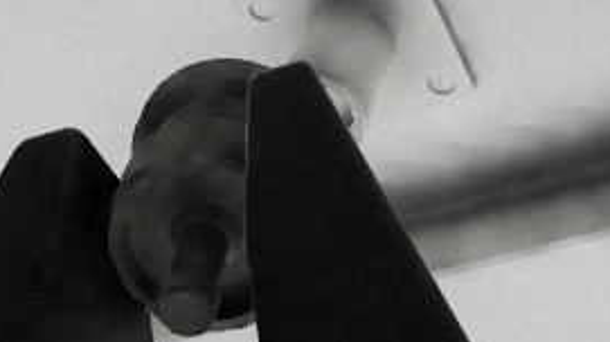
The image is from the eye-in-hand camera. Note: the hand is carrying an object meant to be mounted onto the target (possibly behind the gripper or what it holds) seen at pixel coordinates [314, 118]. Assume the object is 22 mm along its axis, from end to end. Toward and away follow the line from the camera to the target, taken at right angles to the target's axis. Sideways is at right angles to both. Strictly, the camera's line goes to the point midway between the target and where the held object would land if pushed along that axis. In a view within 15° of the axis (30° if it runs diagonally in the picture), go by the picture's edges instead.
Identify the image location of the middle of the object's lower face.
(232, 143)

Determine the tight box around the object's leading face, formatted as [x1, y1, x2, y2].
[138, 55, 328, 226]

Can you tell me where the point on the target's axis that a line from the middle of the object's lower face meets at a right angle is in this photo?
(292, 162)

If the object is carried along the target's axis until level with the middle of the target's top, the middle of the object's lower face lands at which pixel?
(257, 101)

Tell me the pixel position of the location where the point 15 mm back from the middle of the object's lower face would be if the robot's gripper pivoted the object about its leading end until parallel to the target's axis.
(168, 250)

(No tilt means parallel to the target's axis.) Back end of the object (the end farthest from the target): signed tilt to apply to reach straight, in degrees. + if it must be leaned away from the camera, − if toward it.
5°

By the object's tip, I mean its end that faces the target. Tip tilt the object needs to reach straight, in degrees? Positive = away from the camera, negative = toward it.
-5°

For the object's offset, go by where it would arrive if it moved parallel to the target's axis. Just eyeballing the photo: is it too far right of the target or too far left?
It's too far left.

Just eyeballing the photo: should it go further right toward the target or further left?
It should go further right.

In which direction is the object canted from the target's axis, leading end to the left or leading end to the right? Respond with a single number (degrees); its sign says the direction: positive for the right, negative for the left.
-7

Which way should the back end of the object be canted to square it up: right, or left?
It should be canted left.
